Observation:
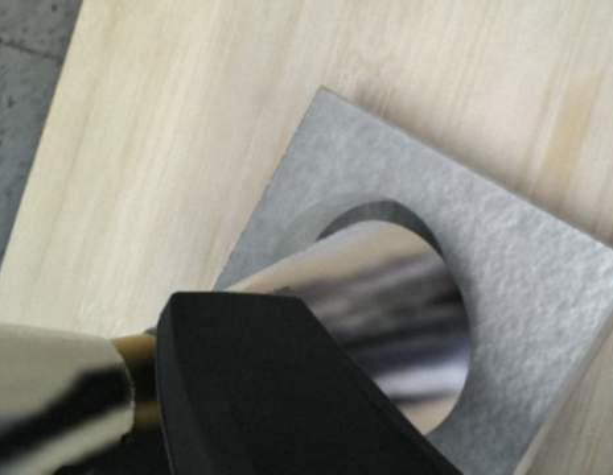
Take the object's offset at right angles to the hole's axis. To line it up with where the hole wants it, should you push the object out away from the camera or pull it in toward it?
Push out

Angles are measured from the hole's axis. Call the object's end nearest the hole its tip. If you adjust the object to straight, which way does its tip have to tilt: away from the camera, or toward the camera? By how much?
Away from the camera, 17 degrees

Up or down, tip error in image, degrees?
Up 6°

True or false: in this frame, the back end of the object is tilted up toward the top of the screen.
False

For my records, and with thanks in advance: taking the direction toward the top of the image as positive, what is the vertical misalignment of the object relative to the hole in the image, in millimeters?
-7.9 mm

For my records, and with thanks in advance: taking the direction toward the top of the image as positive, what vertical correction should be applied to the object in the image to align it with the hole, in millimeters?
+7.9 mm

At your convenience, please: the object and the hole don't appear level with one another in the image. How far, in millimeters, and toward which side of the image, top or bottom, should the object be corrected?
Toward the top, 7.9 mm
